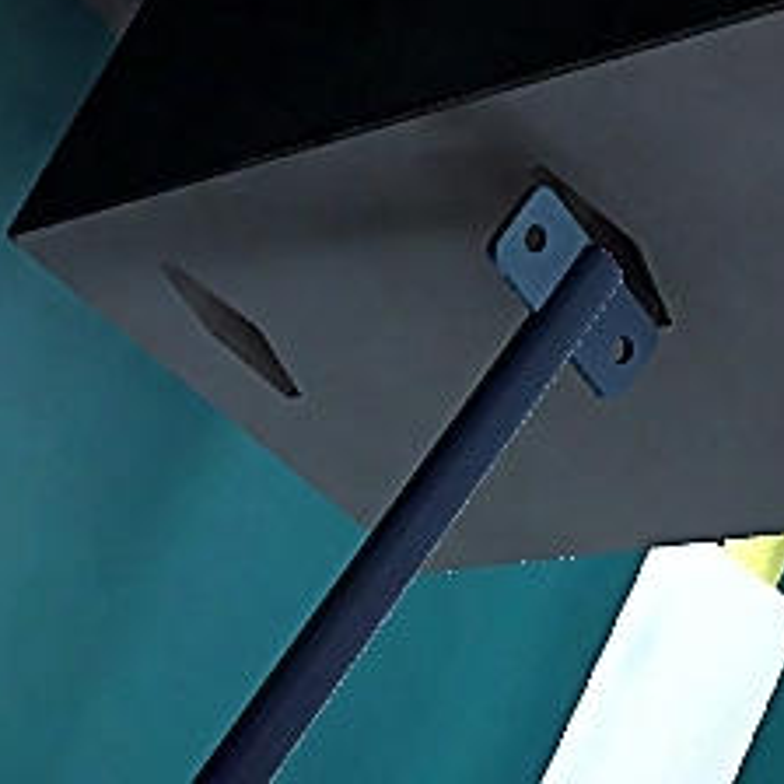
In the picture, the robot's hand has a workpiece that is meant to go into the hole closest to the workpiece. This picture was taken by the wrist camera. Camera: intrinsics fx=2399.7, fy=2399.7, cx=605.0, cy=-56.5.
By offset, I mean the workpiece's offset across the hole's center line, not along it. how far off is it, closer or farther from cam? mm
closer, 7 mm
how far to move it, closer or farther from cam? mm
farther, 7 mm
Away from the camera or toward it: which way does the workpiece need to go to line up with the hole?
away
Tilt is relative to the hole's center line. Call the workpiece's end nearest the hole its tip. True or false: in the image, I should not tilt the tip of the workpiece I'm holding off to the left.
False
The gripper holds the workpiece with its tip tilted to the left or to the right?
The tip is tilted to the right.
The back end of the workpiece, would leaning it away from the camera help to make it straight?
No
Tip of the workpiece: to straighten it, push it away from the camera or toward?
Away
